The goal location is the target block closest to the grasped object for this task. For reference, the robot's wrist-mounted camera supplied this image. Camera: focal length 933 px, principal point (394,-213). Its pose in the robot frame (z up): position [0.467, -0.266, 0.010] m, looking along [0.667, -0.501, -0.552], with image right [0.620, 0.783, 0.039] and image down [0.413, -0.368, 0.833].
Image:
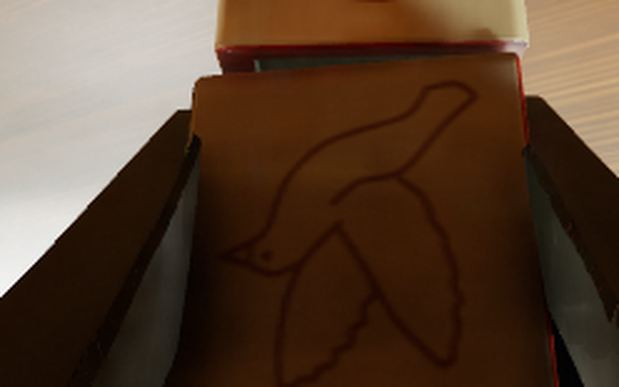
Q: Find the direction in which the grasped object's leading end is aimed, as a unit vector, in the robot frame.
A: [0.10, -0.06, -0.99]
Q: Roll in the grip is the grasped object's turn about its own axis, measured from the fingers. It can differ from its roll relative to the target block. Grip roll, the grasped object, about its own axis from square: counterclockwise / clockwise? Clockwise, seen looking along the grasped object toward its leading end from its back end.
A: Counterclockwise
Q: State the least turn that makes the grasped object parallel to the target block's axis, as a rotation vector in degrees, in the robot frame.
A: [4, 6, 0]
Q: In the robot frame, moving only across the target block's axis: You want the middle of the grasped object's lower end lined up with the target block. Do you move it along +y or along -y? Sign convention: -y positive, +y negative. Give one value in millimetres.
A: +0.3
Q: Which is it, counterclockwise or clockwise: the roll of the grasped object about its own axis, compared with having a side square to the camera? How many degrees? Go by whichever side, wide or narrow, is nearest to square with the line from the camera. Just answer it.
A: 7.9 degrees counterclockwise
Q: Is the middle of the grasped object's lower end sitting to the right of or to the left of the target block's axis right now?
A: Right
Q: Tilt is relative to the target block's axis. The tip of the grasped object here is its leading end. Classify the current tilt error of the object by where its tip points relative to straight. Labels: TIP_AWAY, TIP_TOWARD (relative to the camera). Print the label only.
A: TIP_AWAY
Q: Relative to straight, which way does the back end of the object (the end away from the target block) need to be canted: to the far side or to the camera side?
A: Far side
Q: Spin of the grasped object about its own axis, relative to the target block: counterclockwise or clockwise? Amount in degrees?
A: 10.0 degrees counterclockwise
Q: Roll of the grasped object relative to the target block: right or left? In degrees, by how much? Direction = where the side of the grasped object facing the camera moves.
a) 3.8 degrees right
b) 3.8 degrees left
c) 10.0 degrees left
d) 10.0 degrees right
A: c
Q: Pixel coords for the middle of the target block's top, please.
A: (369,90)
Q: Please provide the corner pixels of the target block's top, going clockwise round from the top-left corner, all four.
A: (209,49), (534,42), (491,122), (238,129)
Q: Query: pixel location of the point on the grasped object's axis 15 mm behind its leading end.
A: (378,273)
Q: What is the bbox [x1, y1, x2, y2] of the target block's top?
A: [209, 42, 534, 129]
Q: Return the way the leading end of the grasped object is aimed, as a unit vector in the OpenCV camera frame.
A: [-0.03, -0.76, 0.65]
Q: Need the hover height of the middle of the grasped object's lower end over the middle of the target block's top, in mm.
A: 2.6
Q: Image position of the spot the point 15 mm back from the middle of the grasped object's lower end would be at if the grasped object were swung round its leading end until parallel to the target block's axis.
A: (380,277)
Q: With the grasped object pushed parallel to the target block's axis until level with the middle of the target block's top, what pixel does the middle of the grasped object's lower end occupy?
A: (375,91)
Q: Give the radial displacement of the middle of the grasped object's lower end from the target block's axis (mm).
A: 0.7
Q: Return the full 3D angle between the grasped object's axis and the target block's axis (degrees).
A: 6.9
